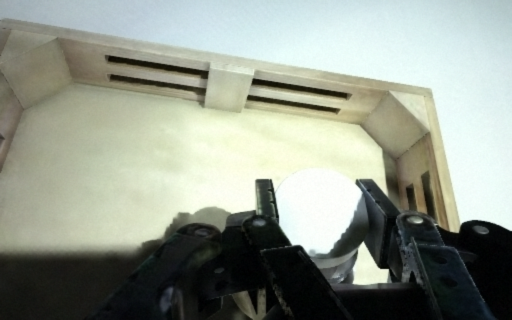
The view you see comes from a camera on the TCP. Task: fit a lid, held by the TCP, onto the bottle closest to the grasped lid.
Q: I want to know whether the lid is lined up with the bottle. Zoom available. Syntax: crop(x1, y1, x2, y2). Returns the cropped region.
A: crop(220, 100, 440, 320)
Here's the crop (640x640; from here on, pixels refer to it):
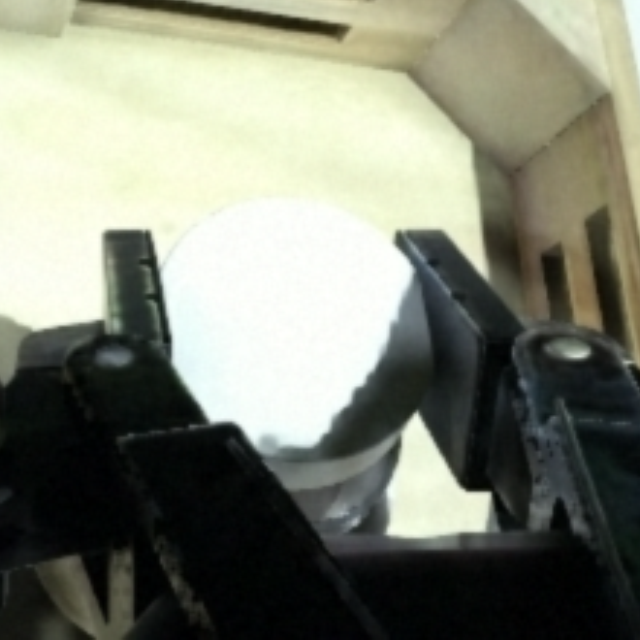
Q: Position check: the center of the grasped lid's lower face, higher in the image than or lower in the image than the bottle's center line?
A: higher
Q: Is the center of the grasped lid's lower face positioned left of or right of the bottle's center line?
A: left
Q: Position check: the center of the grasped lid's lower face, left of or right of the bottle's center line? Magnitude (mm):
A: left, 5 mm
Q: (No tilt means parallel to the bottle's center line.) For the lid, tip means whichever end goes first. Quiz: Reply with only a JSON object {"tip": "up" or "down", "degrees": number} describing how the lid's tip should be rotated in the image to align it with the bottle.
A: {"tip": "up", "degrees": 4.6}
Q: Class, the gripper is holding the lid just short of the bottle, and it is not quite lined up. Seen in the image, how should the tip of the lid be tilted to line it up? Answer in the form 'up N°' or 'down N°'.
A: up 4.6°
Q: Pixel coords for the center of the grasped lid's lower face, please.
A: [280, 351]
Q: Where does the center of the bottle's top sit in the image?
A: [295, 413]
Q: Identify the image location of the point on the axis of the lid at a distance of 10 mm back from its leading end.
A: [292, 324]
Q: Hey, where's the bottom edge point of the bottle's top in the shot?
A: [304, 534]
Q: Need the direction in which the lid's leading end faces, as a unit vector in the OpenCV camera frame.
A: [-0.02, 0.52, 0.86]
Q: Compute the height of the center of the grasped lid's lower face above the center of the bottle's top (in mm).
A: 8 mm
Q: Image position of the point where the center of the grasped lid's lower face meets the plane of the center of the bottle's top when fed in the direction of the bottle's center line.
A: [262, 368]
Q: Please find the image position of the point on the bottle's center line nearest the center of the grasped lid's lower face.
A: [315, 398]
